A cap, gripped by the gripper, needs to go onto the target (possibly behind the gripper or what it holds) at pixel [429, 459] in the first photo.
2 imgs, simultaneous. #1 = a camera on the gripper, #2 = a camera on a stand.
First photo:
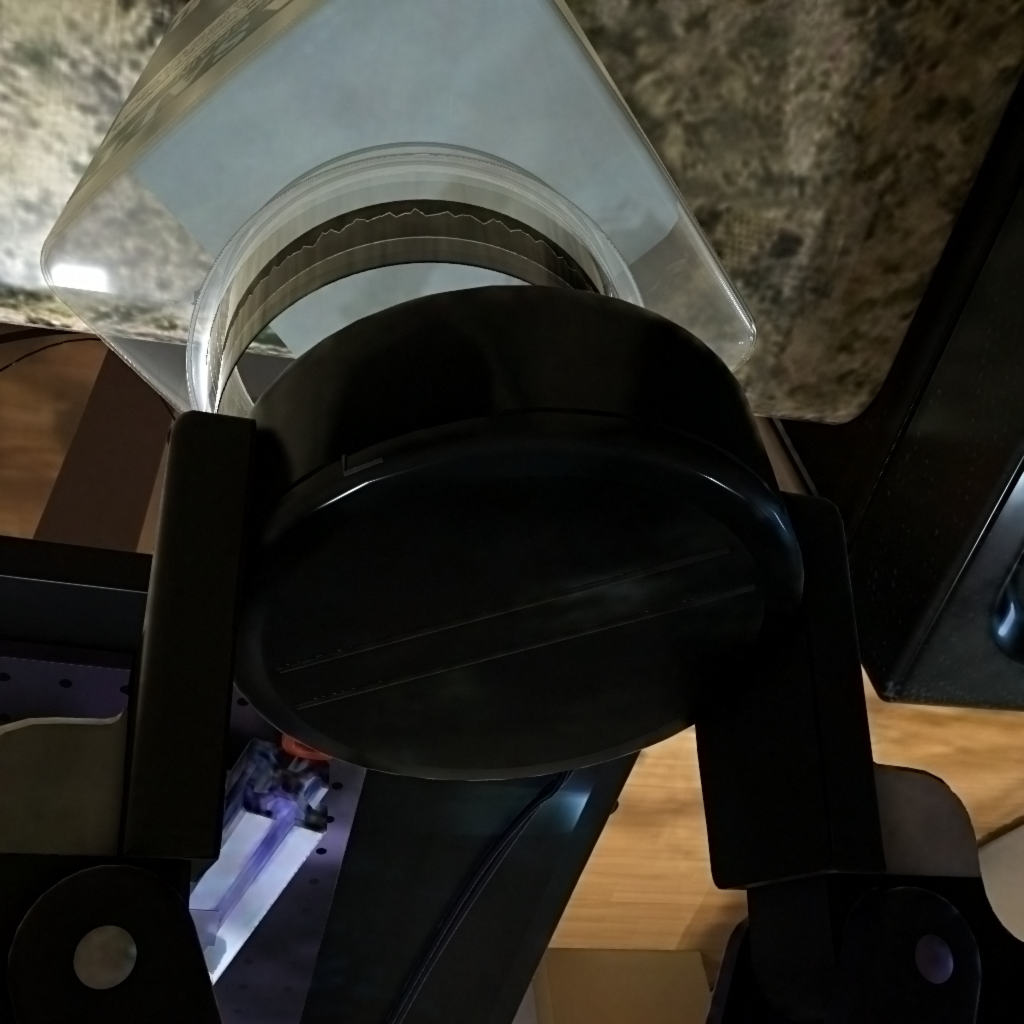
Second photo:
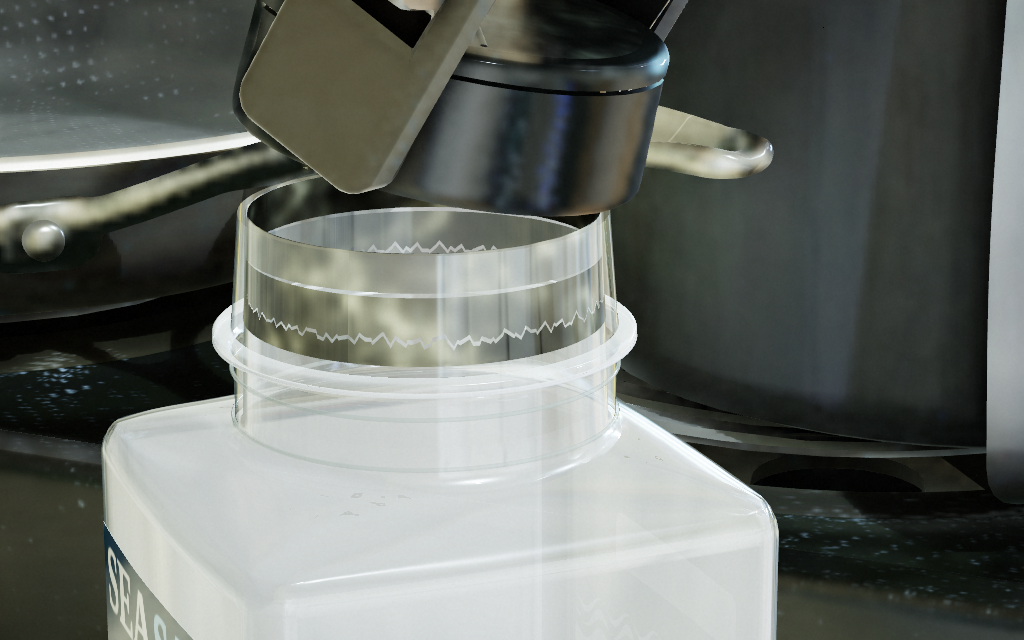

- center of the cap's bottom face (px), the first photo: [497, 492]
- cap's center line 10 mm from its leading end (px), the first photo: [506, 567]
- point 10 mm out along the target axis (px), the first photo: [434, 513]
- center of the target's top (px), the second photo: [423, 208]
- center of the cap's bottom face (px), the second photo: [435, 145]
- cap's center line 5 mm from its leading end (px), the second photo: [443, 109]
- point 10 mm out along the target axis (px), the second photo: [423, 133]
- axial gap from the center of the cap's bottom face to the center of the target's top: 7 mm
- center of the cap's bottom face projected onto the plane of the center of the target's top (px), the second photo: [436, 196]
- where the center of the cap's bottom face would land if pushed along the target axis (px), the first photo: [491, 455]

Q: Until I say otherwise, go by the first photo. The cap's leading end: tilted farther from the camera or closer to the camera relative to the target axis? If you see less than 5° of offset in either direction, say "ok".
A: closer

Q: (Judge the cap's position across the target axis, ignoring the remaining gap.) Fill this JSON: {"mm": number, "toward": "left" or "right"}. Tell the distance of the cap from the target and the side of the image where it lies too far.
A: {"mm": 7, "toward": "right"}

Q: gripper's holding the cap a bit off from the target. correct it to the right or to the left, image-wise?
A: to the left

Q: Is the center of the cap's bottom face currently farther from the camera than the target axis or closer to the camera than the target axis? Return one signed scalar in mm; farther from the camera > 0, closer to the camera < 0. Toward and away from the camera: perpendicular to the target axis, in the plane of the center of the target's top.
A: 0

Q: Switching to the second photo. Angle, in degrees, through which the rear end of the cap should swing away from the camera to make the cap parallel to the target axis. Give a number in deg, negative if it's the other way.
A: +3
